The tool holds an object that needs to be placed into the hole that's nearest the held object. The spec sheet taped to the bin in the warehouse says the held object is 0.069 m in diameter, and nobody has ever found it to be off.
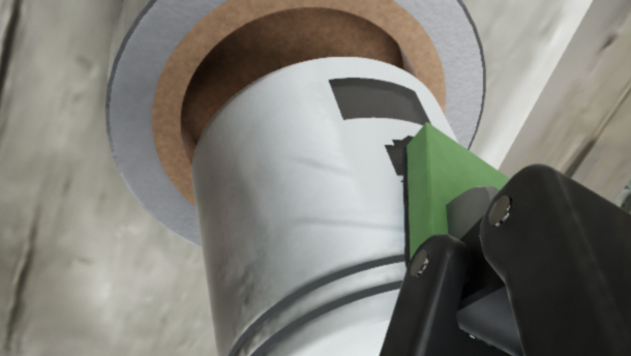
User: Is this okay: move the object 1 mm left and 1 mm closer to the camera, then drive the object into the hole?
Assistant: Not yet. Tilt the object's tail end 9 degrees closer to the camera, pivoting on its leading end. Then make that move, and slide it straight in.
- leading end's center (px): (321, 164)
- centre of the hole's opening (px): (302, 121)
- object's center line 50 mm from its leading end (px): (370, 316)
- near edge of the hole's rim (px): (268, 14)
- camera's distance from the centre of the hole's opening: 21.9 cm
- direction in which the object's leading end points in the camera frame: [-0.20, -0.70, 0.69]
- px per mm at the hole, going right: 3.4
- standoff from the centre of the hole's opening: 22 mm
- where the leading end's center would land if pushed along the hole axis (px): (307, 121)
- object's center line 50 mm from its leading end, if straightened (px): (364, 296)
